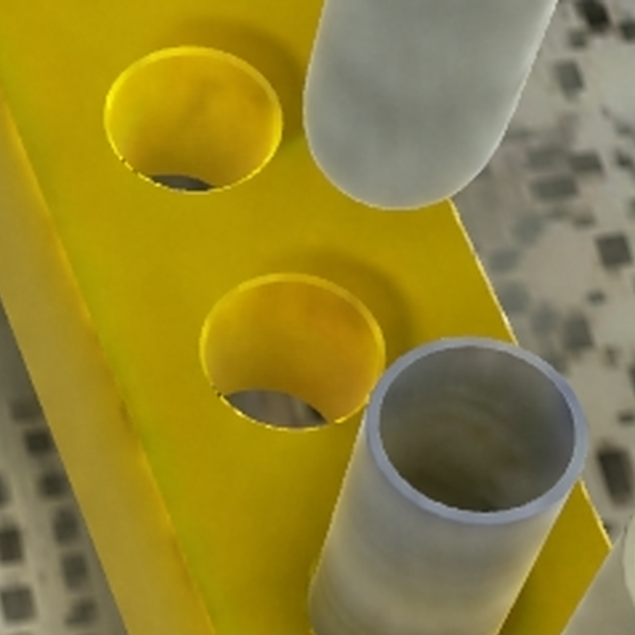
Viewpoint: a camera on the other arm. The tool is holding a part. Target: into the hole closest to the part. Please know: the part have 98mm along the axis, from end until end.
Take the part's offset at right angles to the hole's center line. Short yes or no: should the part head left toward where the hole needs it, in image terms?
Yes

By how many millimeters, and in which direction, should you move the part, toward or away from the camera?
0.8 mm away from the camera

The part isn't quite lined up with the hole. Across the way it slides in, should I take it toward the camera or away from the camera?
away

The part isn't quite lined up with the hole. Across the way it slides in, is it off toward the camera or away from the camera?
toward
